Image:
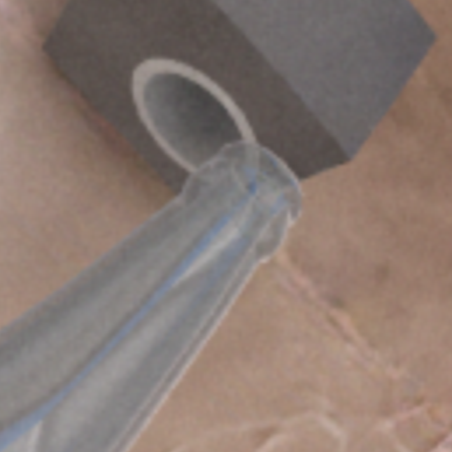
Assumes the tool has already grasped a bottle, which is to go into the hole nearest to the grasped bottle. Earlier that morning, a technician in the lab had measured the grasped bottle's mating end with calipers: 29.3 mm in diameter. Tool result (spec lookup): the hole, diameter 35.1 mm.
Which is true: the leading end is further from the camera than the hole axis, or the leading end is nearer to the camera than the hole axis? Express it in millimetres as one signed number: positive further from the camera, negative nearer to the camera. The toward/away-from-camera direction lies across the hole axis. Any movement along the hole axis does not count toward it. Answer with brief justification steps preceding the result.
Leading end at (264, 179), hole at (192, 125)
Gap along the axis ≈ 0.1 mm
Pushed straight in, it lands at (264, 178)
Its miss has a component of 11.3 px nearer to the camera
Scale that way ≈ 1.97 px/mm
Offset = 11.3 / 1.97 = 5.7 mm
Answer: -5.7
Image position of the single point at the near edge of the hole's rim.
(214, 96)
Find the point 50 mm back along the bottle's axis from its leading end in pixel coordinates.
(138, 315)
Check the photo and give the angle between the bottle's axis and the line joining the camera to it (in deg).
58°
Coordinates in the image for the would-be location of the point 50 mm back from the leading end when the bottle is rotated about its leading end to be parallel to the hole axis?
(139, 316)
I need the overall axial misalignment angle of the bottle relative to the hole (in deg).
0°
